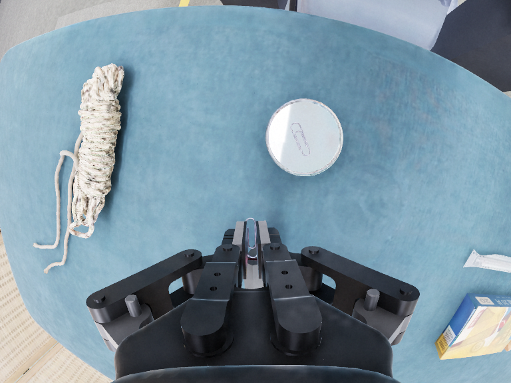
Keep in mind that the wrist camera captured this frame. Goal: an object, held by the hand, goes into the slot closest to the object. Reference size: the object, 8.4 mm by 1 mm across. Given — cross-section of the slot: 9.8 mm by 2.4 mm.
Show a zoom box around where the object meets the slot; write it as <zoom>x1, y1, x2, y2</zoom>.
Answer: <zoom>210, 190, 310, 290</zoom>
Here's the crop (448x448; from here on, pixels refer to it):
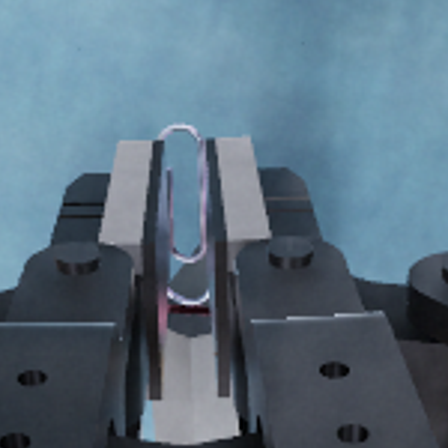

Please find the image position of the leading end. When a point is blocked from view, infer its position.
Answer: [189, 305]

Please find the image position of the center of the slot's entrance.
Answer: [200, 310]

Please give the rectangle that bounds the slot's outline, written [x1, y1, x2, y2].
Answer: [167, 304, 232, 316]

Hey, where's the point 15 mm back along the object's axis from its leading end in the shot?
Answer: [185, 212]

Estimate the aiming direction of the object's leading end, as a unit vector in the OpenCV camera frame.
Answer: [0.03, 1.00, 0.09]

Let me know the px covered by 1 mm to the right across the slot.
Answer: 6.5

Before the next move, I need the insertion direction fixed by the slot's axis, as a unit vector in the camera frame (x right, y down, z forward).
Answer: [0.04, 0.97, 0.23]

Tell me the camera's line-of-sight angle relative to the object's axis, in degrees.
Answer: 68.9

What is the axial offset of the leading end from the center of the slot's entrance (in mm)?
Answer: 1.2

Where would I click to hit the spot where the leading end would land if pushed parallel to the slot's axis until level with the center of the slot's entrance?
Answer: [189, 311]

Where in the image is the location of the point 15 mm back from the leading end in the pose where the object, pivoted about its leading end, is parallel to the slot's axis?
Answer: [185, 217]

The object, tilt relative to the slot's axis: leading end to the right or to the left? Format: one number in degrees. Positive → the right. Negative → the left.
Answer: -0.5

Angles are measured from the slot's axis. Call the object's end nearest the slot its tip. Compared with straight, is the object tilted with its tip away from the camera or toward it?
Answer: It's tilted with its tip toward the camera.

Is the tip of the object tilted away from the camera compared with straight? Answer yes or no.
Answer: no

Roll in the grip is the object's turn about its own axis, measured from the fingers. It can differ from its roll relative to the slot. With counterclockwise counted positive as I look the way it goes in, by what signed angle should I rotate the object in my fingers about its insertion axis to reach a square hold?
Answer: 13.4°

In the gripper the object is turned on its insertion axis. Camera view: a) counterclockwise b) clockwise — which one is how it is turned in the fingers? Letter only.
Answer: b
